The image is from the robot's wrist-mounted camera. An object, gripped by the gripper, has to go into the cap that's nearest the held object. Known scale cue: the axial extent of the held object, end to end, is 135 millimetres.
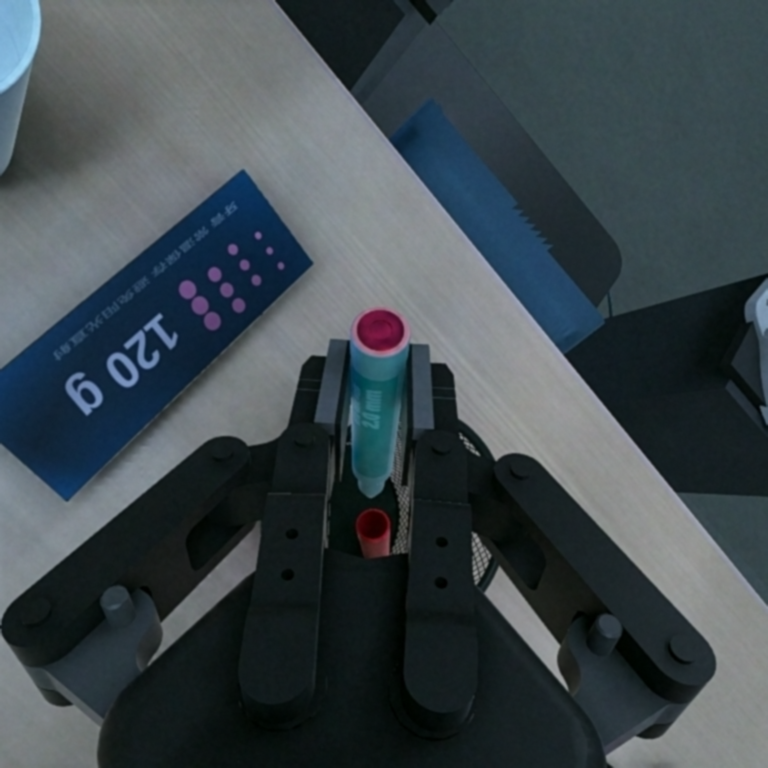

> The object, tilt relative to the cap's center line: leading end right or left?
Left
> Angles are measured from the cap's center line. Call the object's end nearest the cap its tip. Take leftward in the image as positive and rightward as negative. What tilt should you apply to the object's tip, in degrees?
-3.3°
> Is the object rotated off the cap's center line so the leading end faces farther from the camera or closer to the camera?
Farther
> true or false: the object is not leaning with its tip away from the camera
false
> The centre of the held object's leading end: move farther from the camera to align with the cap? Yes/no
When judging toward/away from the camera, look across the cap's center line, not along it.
No
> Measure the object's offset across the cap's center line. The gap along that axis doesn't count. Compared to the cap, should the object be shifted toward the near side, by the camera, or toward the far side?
Toward the near side, 2.4 mm.
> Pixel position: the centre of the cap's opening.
[372, 524]
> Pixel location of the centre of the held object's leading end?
[370, 494]
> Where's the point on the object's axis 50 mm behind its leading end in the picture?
[373, 452]
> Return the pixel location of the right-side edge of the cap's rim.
[387, 522]
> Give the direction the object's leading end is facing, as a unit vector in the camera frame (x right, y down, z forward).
[-0.04, 0.48, 0.88]
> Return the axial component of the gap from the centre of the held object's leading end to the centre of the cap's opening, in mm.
31.1 mm
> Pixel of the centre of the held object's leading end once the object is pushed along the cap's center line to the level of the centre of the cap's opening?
[373, 520]
